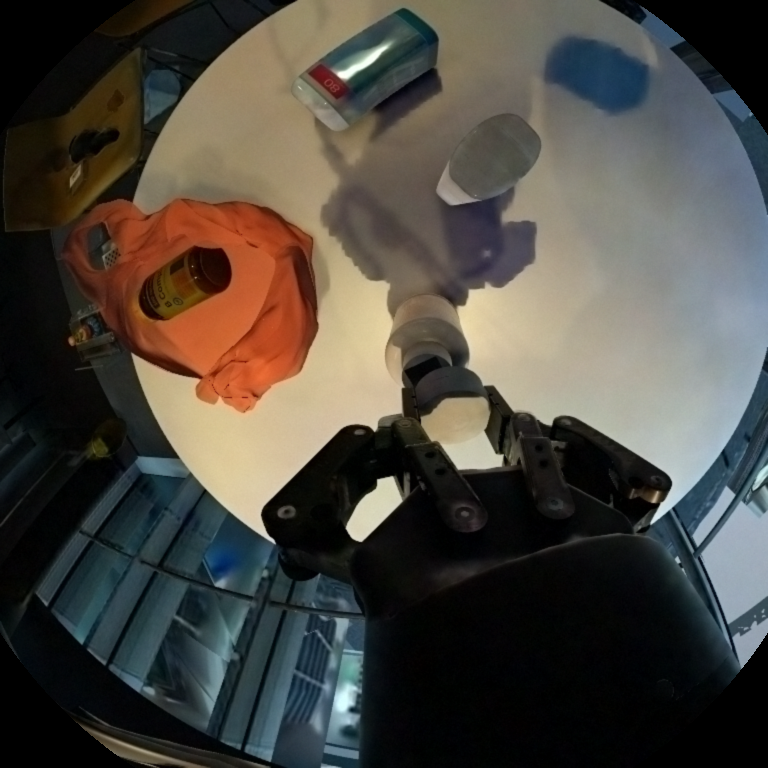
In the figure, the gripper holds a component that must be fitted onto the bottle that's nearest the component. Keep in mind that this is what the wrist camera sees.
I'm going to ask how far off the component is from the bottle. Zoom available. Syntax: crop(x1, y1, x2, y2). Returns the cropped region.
crop(350, 300, 520, 470)
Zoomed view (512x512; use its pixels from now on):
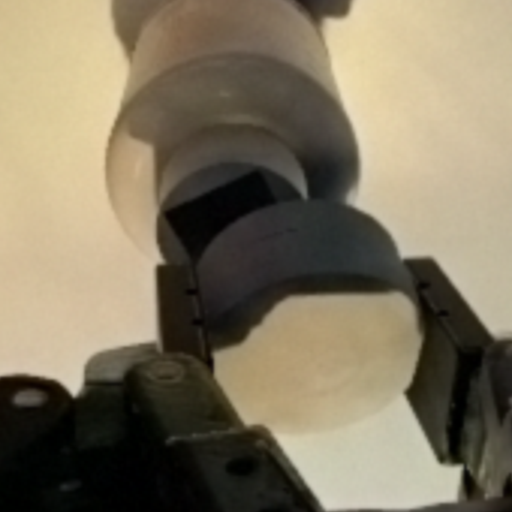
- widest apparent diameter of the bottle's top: 159 px
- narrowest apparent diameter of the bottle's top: 137 px
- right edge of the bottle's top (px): (313, 227)
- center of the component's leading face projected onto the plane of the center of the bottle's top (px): (291, 232)
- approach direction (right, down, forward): [0.11, -0.51, 0.85]
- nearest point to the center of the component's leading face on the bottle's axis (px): (235, 285)
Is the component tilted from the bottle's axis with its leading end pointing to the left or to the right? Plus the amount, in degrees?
left, 4°
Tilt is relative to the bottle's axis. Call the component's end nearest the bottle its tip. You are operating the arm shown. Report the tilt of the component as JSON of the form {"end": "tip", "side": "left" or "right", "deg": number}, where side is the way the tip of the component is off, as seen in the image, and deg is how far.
{"end": "tip", "side": "left", "deg": 4}
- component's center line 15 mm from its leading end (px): (310, 344)
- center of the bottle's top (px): (234, 233)
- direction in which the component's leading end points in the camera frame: [0.01, -0.64, 0.77]
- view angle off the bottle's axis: 30°
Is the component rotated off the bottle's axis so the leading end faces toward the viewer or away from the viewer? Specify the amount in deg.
toward, 10°
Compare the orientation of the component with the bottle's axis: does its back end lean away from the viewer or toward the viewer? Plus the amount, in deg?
away, 10°
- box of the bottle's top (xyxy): [155, 161, 313, 299]
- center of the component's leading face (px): (297, 284)
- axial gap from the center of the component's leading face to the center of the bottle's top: 19.0 mm
